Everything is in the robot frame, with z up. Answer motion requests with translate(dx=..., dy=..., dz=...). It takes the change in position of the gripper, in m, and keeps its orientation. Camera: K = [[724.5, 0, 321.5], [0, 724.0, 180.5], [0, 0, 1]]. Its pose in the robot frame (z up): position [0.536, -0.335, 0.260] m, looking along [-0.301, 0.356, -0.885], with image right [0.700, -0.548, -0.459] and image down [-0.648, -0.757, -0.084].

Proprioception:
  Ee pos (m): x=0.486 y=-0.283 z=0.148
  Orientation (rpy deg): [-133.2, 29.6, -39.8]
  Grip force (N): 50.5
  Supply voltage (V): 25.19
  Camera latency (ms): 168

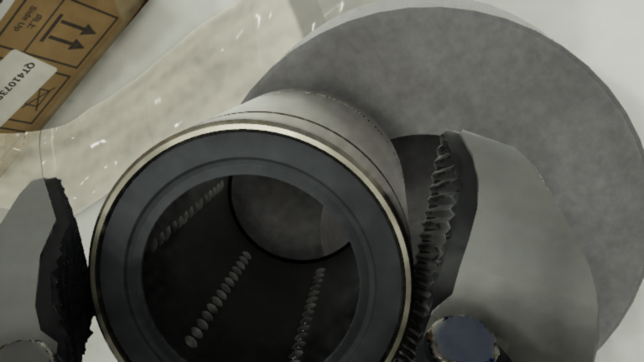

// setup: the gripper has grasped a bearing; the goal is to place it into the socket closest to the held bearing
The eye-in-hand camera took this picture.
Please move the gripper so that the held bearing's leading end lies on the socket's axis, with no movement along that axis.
translate(dx=0.013, dy=-0.026, dz=-0.016)
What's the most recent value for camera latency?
168 ms
